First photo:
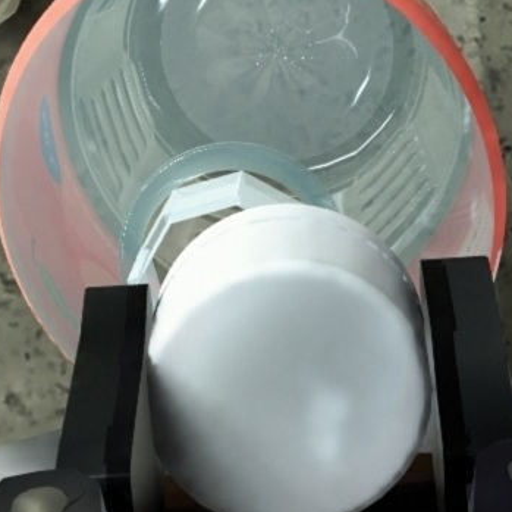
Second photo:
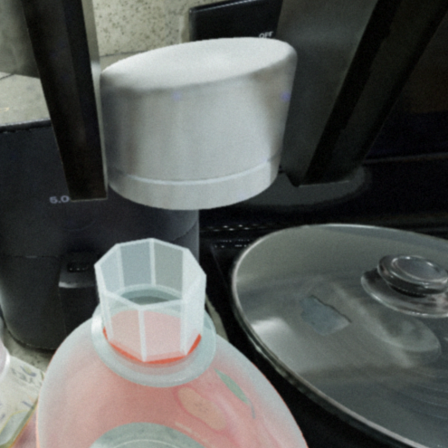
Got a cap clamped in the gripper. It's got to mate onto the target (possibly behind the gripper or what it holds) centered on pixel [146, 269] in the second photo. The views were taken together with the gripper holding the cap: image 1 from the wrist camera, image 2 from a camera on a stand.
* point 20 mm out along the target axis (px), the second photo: [142, 197]
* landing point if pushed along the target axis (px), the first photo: [290, 280]
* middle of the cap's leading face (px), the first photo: [288, 333]
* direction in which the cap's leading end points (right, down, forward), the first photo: [0.03, -0.21, 0.98]
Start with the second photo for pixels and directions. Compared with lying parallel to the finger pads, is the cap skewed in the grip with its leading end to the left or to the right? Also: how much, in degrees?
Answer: right, 1°
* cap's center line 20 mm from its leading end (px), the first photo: [283, 398]
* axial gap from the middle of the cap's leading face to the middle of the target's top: 25.9 mm
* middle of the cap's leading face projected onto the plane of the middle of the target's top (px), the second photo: [182, 265]
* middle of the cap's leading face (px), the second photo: [184, 166]
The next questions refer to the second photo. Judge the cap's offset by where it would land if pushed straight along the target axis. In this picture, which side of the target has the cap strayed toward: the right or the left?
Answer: It has strayed toward the right.
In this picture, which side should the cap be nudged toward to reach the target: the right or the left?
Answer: It should be nudged toward the left.
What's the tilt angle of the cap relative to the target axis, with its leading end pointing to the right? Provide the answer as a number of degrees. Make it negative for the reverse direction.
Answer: 1
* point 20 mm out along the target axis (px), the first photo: [219, 332]
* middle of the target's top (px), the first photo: [226, 291]
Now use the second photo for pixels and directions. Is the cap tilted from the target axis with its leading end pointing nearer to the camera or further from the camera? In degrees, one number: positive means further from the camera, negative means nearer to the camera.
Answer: 4
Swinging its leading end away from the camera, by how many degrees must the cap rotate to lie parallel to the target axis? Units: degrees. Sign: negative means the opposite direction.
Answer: -4
